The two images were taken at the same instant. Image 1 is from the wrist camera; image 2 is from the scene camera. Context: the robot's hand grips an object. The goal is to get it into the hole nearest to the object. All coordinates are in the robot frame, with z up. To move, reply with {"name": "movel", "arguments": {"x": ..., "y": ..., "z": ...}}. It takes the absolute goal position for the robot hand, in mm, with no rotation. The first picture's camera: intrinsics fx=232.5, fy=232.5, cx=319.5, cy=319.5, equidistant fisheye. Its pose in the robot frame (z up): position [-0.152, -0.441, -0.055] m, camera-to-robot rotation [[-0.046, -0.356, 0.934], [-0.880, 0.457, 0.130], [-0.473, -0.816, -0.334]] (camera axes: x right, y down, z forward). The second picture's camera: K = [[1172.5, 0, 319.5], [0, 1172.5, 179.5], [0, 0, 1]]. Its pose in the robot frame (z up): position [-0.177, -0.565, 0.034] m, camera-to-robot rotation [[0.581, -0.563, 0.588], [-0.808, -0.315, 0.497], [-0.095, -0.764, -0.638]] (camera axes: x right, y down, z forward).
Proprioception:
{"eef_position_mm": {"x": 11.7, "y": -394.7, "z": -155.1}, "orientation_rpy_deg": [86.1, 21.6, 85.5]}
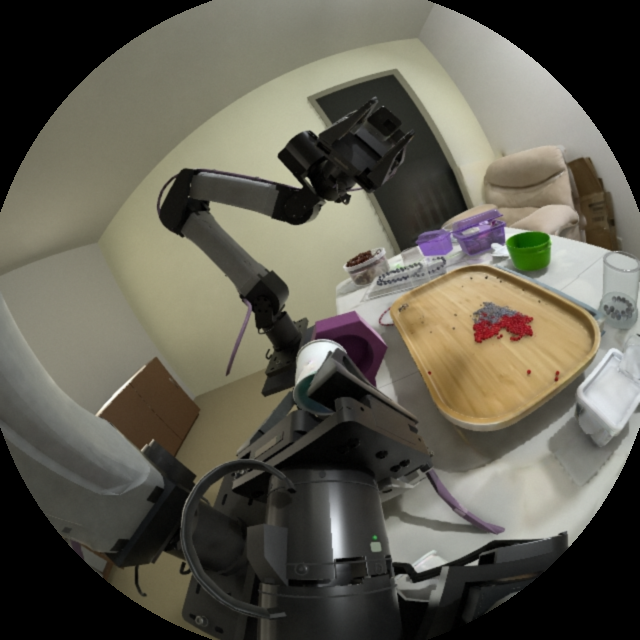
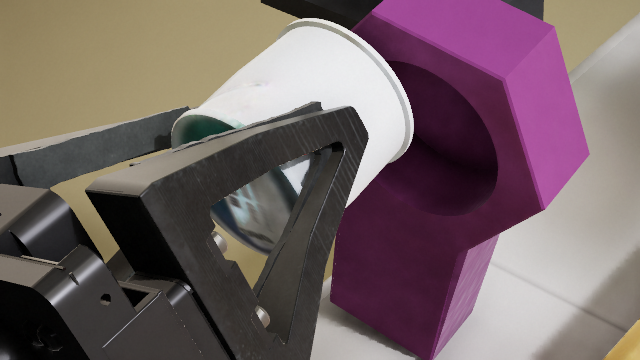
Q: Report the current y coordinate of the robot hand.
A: -394.7
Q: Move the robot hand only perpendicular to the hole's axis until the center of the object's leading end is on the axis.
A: {"name": "movel", "arguments": {"x": 11.7, "y": -416.1, "z": -167.3}}
